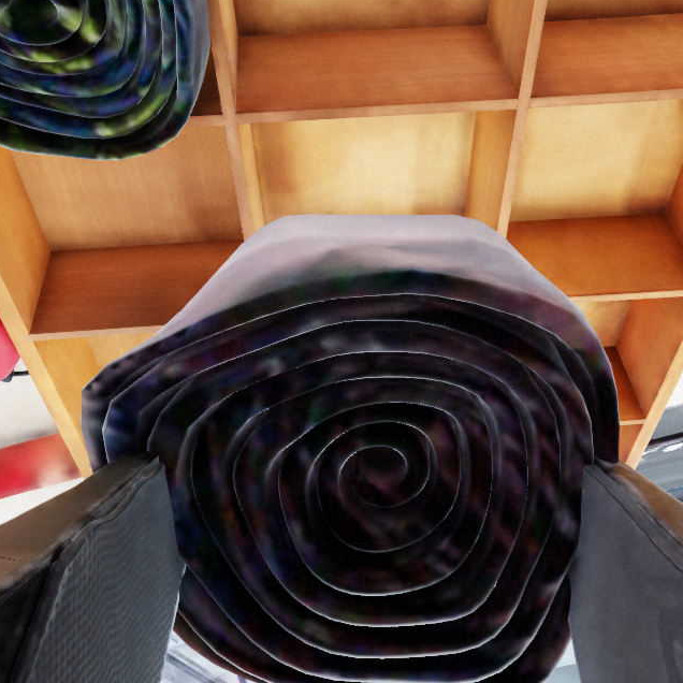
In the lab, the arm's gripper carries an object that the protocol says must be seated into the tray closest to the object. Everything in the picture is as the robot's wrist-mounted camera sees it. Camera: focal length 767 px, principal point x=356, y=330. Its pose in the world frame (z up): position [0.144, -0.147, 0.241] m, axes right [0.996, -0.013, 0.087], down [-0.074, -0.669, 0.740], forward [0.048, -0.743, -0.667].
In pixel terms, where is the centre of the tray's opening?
x=377, y=225

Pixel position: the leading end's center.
x=374, y=372

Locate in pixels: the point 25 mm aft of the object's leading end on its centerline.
x=372, y=408

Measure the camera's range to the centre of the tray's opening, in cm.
25.3 cm

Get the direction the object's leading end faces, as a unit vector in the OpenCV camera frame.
[0.04, -0.28, 0.96]

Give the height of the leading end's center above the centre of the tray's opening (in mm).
69.7

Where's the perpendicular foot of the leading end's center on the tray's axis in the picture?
x=404, y=395

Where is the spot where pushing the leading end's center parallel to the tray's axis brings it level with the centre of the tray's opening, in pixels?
x=351, y=200

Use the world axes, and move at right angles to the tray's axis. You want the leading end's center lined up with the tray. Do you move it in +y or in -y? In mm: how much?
10.7 mm -y

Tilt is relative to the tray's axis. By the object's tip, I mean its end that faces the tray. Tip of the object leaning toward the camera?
No

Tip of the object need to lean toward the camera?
Yes

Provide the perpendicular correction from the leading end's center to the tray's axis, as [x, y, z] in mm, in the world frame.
[8.3, -10.7, 0.0]

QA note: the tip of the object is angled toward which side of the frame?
Right

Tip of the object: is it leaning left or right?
Right.

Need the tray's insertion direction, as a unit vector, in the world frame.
[0.00, 0.00, -1.00]

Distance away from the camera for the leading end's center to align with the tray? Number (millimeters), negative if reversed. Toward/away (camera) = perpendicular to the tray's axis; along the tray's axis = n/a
11.5

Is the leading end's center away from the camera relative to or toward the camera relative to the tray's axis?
Toward

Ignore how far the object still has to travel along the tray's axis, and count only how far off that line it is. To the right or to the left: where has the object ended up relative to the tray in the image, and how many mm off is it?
To the left, 7.0 mm

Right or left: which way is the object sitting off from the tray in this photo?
left

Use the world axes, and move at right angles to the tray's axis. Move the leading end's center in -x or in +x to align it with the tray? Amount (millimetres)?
8.3 mm +x
